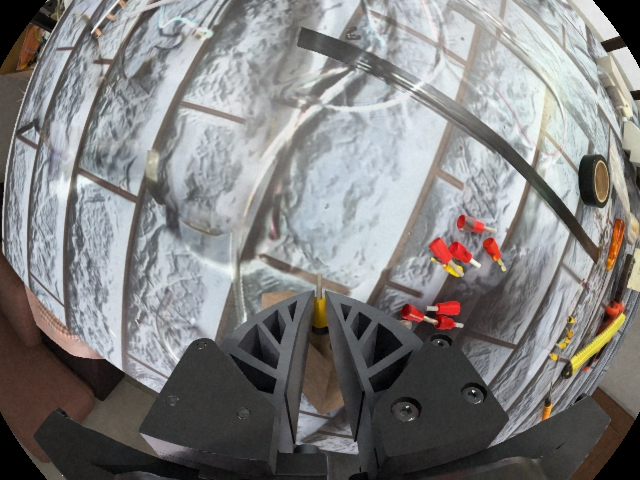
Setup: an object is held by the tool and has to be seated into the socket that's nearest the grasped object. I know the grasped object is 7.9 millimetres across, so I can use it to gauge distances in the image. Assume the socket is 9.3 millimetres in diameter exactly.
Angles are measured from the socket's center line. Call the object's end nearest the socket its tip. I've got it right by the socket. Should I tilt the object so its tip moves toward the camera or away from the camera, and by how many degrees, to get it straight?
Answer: Tip toward the camera, 5°

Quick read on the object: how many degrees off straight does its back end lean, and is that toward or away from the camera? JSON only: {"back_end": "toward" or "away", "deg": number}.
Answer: {"back_end": "toward", "deg": 5}

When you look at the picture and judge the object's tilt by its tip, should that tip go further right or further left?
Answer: The tip should go further left.

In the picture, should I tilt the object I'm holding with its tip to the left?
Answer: Yes
